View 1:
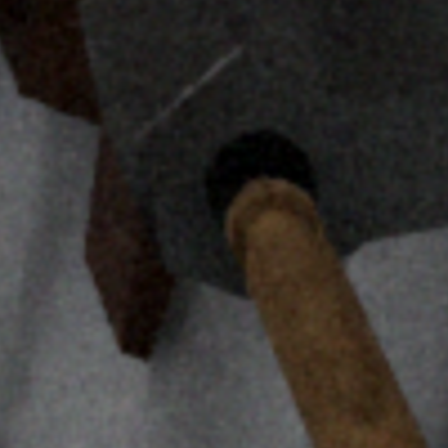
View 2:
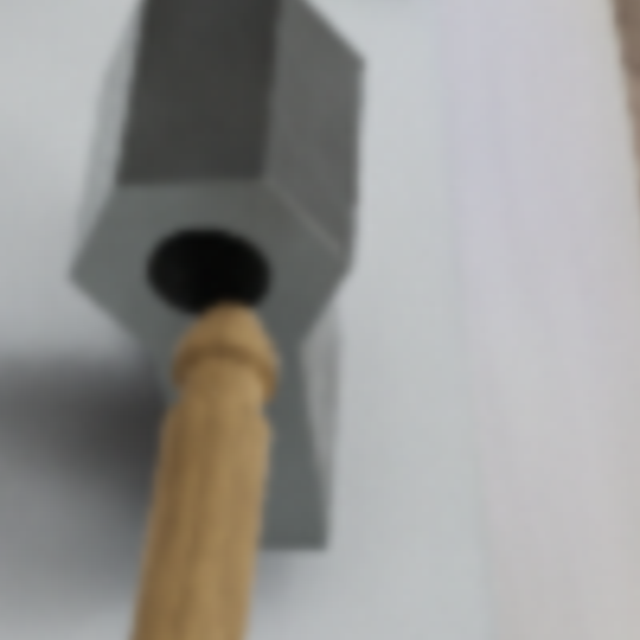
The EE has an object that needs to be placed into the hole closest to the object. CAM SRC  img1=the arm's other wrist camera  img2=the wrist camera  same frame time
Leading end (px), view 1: x=262, y=203
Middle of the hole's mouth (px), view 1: x=262, y=190
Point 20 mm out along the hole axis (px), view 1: x=308, y=280
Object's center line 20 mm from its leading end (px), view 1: x=306, y=302
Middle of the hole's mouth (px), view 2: x=208, y=274
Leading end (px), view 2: x=230, y=324
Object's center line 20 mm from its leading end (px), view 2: x=211, y=472
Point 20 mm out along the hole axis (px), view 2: x=191, y=417
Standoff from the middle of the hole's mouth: 9 mm
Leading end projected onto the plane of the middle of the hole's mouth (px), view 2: x=237, y=260
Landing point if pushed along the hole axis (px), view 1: x=242, y=163

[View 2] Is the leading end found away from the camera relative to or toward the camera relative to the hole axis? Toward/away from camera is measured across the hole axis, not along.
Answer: Toward

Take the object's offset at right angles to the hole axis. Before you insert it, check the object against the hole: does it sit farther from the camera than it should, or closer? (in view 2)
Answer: Closer

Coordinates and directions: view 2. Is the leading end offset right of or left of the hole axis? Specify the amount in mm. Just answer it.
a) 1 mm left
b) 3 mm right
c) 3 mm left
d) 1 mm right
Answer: b

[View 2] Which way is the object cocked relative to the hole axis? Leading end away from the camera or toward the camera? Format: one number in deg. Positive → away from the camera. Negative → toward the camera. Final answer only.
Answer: 1.3

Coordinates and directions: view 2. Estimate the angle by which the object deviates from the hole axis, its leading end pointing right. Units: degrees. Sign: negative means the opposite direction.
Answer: 1.0

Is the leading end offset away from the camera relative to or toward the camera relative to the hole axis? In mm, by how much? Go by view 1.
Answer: Toward, 4 mm

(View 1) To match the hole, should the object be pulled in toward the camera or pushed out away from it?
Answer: Pushed out
